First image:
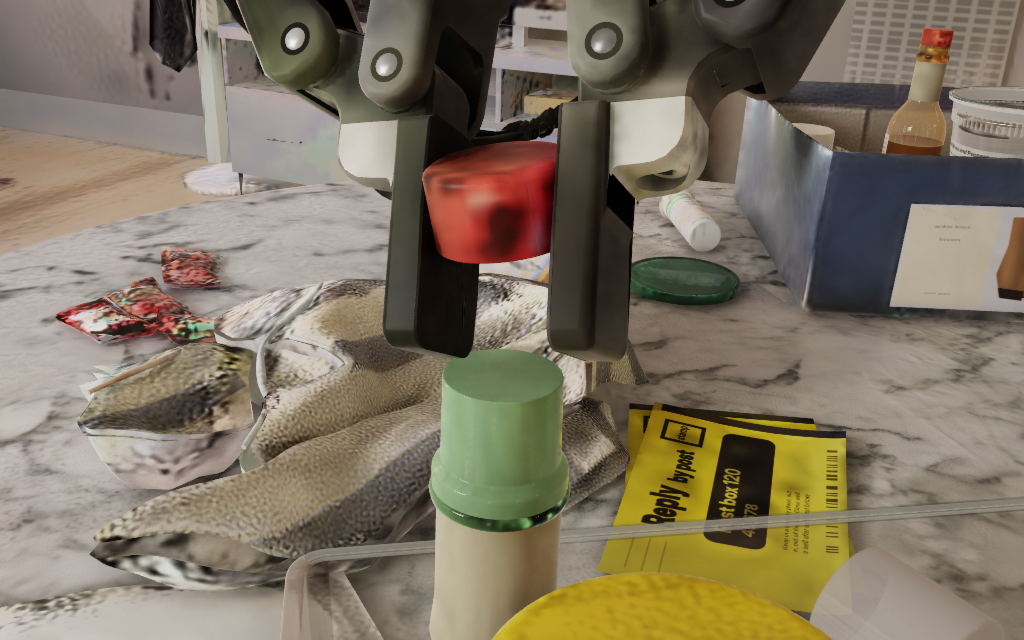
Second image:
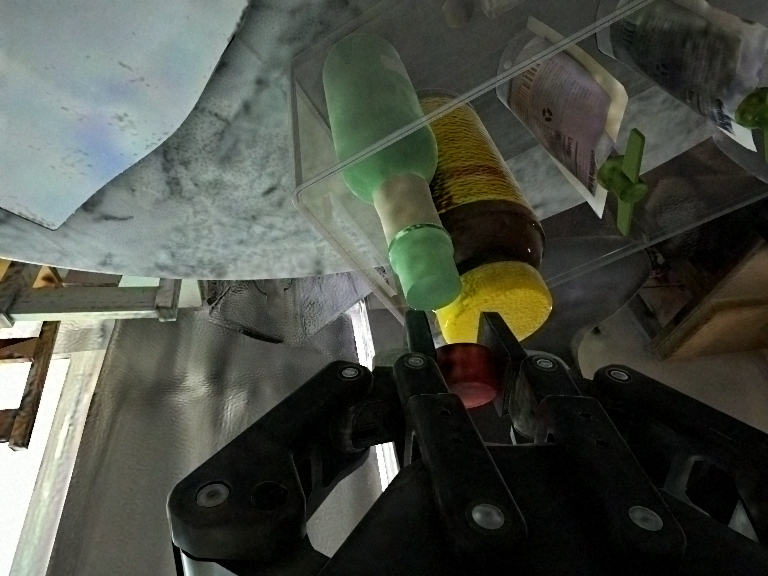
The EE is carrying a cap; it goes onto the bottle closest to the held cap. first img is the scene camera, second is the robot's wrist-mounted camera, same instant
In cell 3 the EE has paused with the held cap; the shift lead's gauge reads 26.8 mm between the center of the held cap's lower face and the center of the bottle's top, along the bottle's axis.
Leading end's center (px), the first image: [509, 237]
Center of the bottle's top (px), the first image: [503, 373]
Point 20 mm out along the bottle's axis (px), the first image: [506, 268]
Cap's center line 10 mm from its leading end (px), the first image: [501, 178]
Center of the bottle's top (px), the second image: [434, 293]
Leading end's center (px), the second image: [457, 359]
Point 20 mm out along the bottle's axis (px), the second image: [448, 337]
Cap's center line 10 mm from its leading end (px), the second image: [461, 386]
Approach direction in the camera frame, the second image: [-0.18, -0.75, 0.63]
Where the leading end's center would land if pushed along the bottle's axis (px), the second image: [437, 299]
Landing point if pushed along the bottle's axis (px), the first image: [504, 384]

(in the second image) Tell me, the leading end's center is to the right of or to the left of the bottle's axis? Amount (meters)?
0.000 m

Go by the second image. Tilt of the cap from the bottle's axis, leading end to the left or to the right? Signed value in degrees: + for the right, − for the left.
9

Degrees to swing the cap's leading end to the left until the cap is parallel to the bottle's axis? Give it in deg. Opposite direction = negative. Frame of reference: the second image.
9

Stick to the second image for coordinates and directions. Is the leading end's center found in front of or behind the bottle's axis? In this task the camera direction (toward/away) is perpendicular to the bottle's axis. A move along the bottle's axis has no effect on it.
Behind

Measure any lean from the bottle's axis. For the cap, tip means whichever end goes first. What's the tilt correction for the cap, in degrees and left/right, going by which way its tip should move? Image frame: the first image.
9° left
